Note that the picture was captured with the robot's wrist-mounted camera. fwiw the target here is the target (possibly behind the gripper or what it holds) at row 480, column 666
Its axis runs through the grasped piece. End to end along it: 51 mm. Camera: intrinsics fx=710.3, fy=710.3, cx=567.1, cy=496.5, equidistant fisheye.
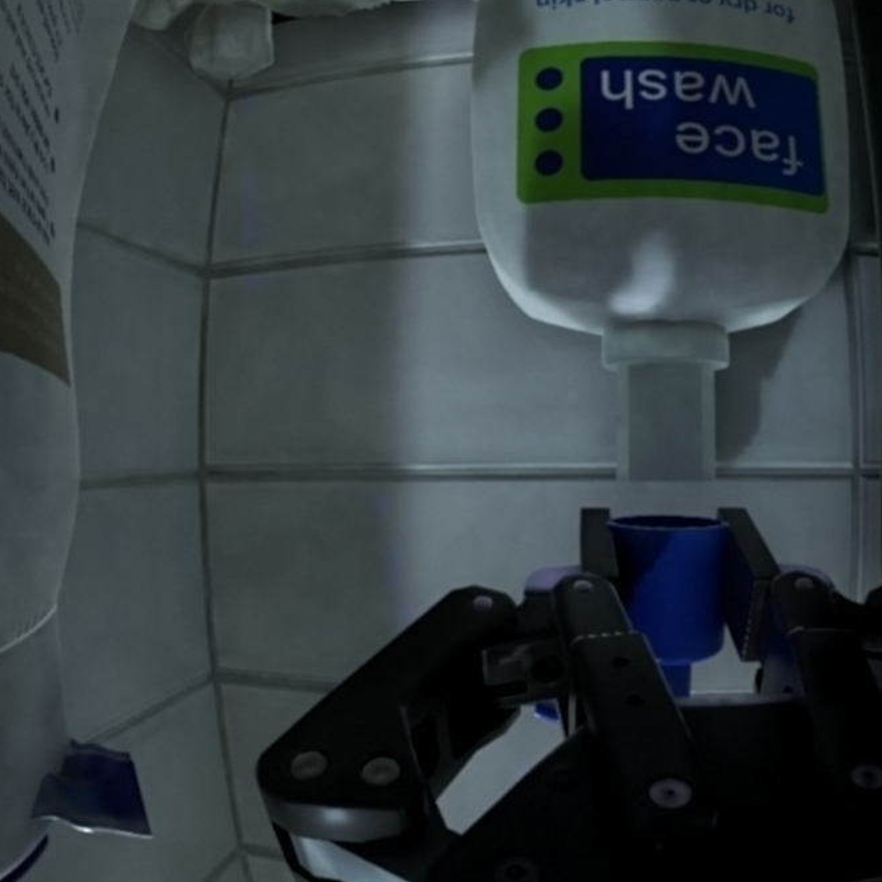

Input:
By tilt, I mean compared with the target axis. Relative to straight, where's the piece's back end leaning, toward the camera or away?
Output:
It's leaning away from the camera.
